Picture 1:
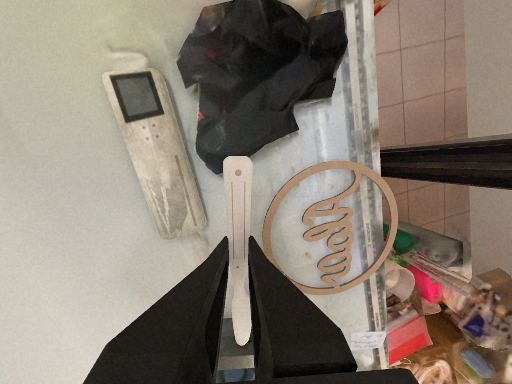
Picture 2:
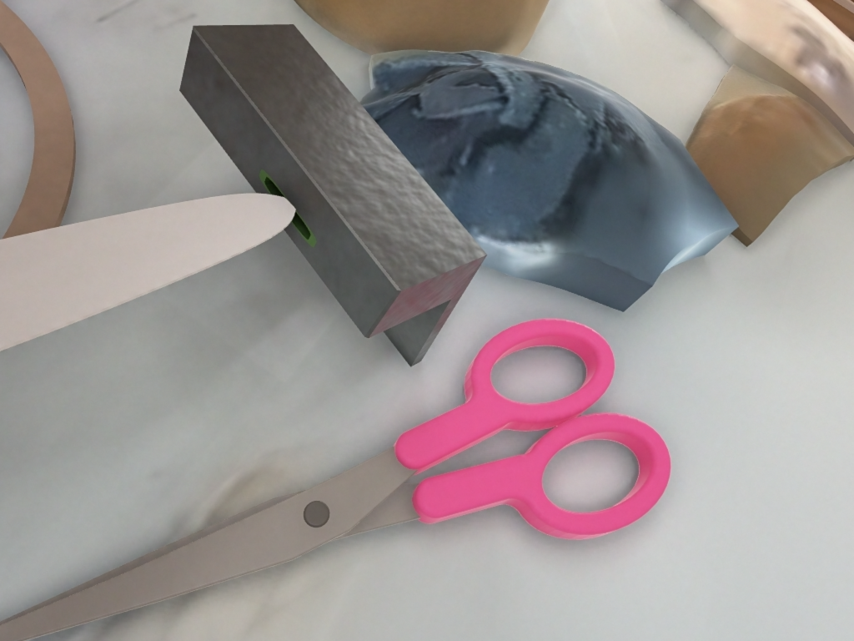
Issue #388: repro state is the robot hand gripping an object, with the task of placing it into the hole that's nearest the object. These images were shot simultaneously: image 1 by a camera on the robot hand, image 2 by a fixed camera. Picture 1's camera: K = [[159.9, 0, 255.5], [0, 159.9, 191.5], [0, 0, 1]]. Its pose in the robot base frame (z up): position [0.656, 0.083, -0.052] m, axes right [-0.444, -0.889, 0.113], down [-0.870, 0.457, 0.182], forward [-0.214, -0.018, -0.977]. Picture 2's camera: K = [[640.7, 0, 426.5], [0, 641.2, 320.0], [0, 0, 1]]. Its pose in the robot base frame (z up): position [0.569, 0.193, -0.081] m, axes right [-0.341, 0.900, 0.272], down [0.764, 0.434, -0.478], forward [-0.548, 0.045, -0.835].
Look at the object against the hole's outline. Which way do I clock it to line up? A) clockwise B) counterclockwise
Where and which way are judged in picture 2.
A
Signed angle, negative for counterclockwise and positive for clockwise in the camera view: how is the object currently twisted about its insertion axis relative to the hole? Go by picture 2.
-6.1°
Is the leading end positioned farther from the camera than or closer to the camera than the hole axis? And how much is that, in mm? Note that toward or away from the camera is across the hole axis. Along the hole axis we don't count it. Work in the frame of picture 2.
Closer, 4 mm
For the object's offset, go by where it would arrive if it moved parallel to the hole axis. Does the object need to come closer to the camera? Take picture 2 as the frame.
No.
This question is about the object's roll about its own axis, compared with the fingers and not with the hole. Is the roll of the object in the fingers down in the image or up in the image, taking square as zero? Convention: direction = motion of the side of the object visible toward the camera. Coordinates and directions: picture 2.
Up
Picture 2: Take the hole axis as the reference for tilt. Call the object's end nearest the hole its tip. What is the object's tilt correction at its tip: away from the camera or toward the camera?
The tip needs 1.9° toward the camera.
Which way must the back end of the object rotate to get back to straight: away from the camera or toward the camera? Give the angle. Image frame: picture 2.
Away from the camera, 1.9°
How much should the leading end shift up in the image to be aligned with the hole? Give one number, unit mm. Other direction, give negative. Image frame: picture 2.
-1
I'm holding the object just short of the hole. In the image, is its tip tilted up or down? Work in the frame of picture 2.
Up
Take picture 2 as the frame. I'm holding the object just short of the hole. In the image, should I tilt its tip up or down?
Down
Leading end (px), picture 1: (242,344)
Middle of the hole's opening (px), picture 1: (244,341)
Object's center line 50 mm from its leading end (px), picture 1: (242,315)
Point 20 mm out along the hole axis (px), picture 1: (245,330)
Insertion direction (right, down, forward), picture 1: [-0.09, 0.91, 0.40]
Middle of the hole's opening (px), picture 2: (287,207)
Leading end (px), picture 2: (289,204)
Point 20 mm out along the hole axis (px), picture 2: (200,229)
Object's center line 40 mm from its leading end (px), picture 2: (92,264)
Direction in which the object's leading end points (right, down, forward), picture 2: [0.63, -0.36, 0.69]
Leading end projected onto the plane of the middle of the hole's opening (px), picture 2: (296,202)
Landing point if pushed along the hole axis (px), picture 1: (242,345)
